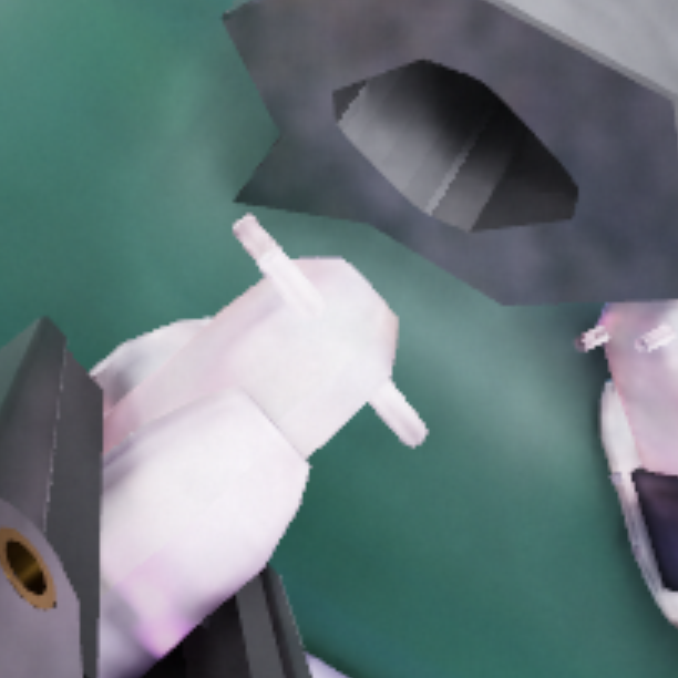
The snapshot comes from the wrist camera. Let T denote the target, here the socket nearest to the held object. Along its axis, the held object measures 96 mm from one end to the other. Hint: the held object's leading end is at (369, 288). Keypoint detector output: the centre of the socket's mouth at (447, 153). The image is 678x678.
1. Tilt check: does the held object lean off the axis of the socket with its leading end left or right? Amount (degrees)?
17° right
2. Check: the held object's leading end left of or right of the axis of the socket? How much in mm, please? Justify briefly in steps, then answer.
Leading end at (369, 288), socket at (447, 153)
Gap along the axis ≈ 23.9 mm
Pushed straight in, it lands at (451, 154)
Its miss has a component of 3.7 px right
Scale that way ≈ 7.17 px/mm
Offset = 3.7 / 7.17 = 0.5 mm
=> 0.5 mm right
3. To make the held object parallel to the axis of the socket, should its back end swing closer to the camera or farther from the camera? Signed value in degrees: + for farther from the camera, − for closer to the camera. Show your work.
If it were straight, the held object would be seen about 67° from end-on
It's seen about 87° from end-on
Its back end leans 87 - 67 = 20° farther from the camera, so its leading end points closer to the camera
=> -20
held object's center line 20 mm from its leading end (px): (250, 390)
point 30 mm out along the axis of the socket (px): (341, 324)
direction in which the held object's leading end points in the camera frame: [0.77, -0.63, 0.11]
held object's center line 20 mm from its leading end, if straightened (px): (288, 419)
